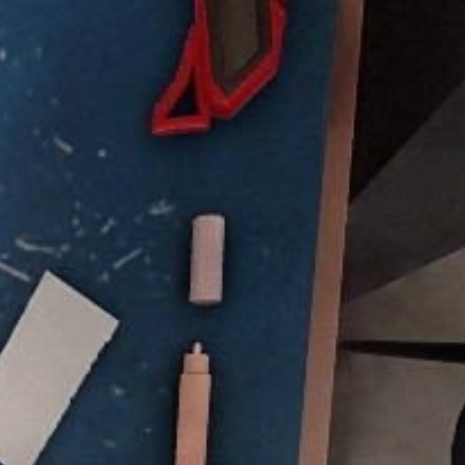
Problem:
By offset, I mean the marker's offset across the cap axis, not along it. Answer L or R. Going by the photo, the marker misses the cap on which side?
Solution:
L

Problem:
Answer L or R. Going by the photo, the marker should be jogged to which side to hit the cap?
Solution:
R

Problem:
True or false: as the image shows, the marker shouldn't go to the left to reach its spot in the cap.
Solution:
True
